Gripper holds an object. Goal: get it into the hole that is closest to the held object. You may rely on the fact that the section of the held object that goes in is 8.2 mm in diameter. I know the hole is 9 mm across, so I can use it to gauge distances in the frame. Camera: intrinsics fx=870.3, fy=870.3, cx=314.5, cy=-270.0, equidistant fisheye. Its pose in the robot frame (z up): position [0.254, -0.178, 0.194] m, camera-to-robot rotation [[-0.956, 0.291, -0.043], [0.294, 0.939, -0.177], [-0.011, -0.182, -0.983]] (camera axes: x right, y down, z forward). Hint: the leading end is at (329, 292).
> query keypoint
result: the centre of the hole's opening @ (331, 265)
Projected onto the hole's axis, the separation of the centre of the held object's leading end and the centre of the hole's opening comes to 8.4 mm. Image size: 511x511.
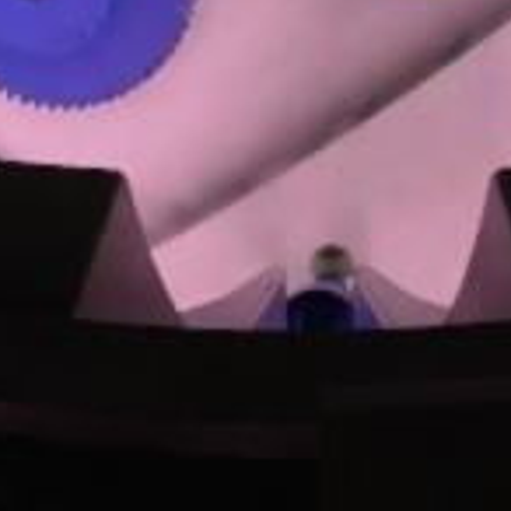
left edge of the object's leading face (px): (308, 292)
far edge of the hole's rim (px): (331, 283)
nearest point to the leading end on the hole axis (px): (331, 281)
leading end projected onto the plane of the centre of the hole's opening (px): (328, 275)
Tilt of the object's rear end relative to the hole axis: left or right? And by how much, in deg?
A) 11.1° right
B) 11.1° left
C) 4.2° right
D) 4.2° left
D
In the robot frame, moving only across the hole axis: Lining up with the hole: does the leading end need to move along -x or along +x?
-x
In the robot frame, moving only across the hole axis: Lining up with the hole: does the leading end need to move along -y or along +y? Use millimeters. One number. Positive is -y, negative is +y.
2.2
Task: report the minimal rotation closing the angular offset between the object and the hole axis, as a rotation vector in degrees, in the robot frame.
[-15, 0, 0]
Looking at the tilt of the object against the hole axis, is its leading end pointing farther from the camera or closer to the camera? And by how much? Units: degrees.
farther, 14.7°
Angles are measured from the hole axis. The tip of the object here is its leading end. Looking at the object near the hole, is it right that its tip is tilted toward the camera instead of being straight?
No
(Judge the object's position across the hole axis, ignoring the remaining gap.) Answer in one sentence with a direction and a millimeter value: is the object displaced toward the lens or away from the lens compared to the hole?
It is displaced 2.4 mm away from the lens.
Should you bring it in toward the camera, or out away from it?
In toward the camera
